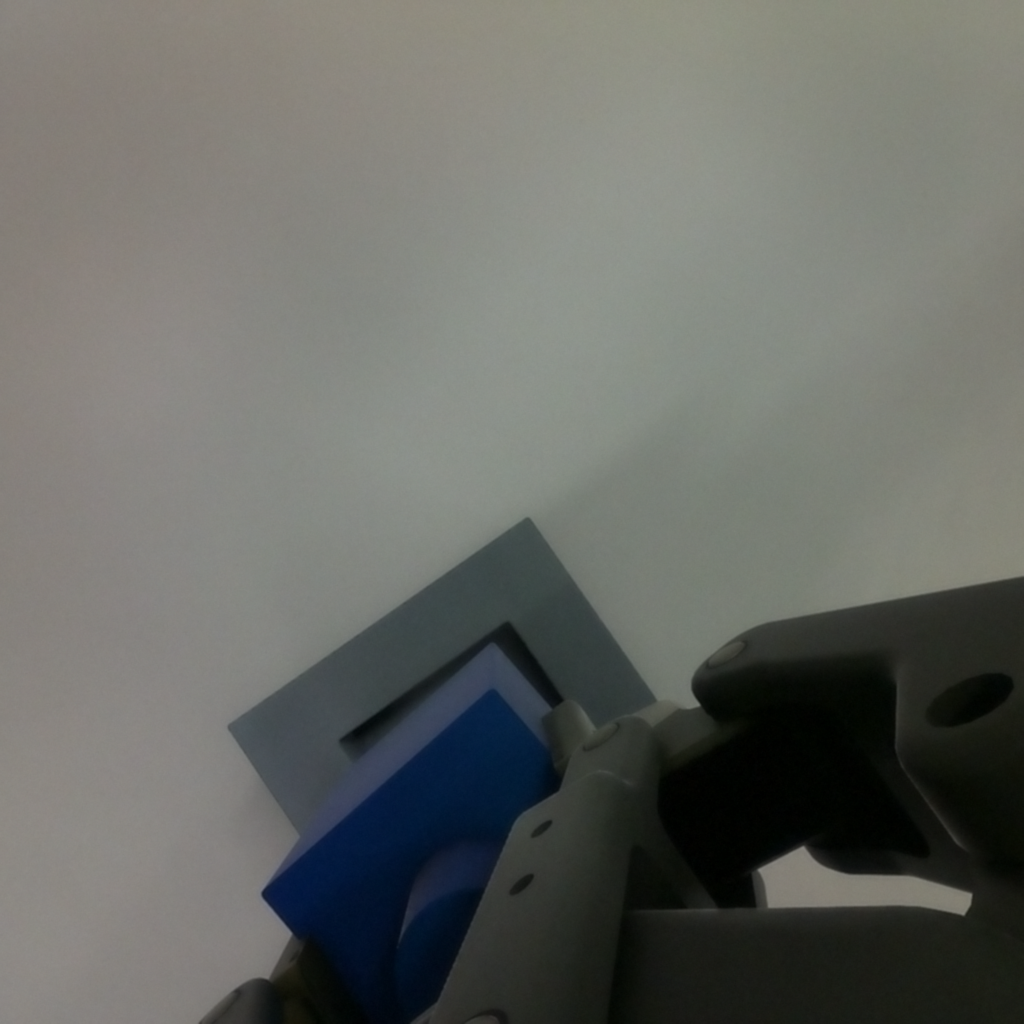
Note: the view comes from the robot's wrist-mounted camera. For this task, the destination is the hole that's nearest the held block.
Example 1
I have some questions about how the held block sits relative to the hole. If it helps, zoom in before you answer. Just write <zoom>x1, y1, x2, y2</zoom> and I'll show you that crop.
<zoom>190, 434, 780, 1024</zoom>
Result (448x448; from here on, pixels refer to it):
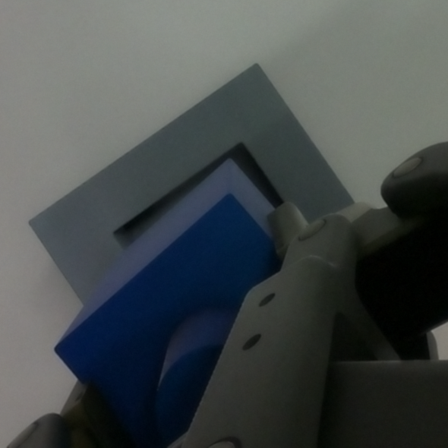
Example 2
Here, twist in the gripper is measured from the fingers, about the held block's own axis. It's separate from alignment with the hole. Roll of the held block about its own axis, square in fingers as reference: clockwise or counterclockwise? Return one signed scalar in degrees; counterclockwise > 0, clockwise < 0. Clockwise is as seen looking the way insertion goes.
6
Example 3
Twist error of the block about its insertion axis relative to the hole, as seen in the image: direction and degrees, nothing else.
counterclockwise 6°
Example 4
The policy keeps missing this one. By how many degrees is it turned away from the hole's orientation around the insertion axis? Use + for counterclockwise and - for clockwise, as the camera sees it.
6°
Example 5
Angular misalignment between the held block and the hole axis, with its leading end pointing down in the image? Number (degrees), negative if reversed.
-1
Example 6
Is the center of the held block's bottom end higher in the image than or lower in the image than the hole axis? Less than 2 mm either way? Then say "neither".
neither
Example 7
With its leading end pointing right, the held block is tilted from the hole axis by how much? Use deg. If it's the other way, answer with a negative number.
1
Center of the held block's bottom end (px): (222,262)
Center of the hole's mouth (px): (222,252)
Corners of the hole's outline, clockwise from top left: (111,232), (241,140), (332,271), (202,366)
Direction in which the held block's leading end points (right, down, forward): [-0.02, 0.06, 1.00]
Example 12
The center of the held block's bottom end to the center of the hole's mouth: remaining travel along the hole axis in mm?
Can't tell exactly from nearly end-on: about 0 to 19 mm. A side view would settle it.
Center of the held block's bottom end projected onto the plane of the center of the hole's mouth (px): (222,251)
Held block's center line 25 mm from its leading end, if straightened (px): (222,286)
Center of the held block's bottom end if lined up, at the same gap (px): (222,263)
